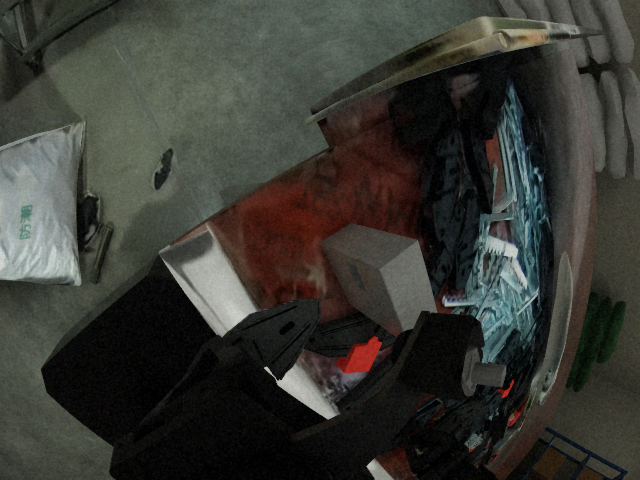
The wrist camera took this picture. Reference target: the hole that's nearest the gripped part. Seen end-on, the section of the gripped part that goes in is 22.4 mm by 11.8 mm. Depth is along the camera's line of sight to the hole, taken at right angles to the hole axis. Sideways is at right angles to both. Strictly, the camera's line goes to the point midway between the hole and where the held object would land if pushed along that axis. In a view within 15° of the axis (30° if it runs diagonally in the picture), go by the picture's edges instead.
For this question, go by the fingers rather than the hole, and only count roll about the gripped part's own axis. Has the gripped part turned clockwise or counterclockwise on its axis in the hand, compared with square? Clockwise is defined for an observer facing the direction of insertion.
counterclockwise
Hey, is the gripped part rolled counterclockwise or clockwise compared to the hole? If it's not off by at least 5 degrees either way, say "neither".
counterclockwise
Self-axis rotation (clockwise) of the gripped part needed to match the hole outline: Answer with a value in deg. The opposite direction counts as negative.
21
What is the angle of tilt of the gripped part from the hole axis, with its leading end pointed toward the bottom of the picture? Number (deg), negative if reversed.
-7
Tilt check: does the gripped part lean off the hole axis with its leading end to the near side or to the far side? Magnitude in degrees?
far side, 8 degrees
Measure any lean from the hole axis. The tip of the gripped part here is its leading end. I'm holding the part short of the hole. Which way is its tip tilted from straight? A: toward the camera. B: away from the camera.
B
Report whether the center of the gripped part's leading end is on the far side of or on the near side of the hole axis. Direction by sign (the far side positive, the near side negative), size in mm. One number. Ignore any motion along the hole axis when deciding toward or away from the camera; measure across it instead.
4.4
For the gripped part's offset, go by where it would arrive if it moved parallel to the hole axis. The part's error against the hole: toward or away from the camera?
Away
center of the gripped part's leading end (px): (317, 300)
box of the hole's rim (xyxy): [345, 261, 366, 292]
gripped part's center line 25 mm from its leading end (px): (290, 324)
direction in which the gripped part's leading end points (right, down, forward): [0.71, -0.57, 0.42]
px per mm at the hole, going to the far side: 0.5
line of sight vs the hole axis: 72 degrees
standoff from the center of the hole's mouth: 31.5 mm
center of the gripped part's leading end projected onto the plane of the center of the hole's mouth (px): (353, 275)
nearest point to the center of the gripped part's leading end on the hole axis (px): (319, 302)
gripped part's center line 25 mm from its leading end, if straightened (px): (287, 320)
